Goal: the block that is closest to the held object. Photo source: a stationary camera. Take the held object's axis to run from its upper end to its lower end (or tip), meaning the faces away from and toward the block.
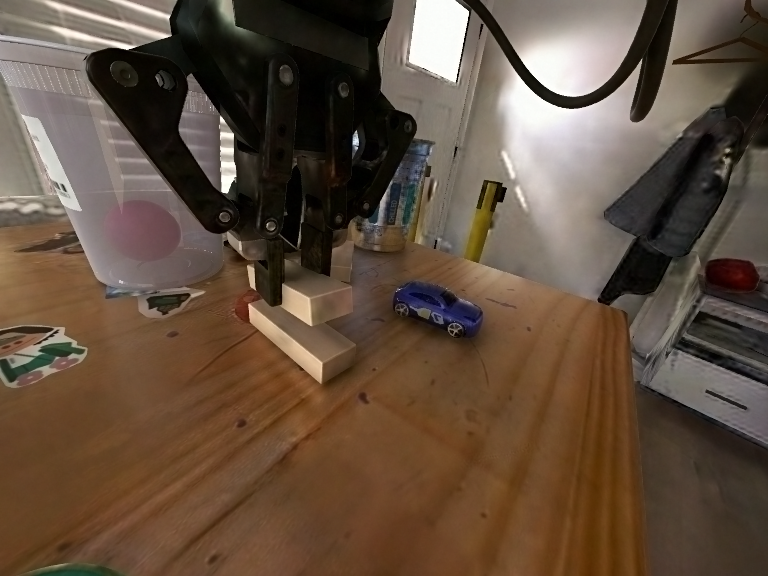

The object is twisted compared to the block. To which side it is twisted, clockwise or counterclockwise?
Clockwise
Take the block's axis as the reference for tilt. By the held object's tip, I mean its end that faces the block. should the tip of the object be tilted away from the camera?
yes
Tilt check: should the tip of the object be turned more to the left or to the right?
left
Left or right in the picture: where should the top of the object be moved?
Right
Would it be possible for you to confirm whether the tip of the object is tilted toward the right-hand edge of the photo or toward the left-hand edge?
It is tilted toward the right-hand edge.
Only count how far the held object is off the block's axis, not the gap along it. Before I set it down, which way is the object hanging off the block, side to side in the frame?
Left
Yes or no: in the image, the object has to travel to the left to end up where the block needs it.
No
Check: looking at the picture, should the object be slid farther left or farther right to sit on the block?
Farther right
